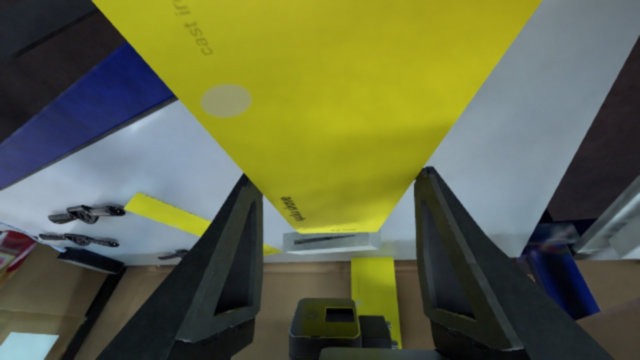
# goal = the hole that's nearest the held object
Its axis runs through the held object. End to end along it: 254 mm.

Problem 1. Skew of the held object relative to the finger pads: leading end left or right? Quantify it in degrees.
0°

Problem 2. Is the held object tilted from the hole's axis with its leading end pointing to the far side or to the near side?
far side

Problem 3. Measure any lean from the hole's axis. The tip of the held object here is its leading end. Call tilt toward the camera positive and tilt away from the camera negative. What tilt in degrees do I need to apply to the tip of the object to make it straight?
+22°

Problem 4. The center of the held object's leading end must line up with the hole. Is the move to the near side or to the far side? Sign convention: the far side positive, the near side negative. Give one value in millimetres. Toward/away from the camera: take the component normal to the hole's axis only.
28

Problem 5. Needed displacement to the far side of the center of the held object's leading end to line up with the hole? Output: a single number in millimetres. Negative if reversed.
28
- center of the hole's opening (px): (322, 238)
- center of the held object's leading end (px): (338, 232)
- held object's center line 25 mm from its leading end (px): (337, 226)
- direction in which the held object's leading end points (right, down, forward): [0.08, 0.41, 0.91]
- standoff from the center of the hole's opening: 24 mm
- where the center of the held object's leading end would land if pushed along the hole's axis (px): (347, 235)
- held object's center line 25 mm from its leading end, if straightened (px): (326, 228)
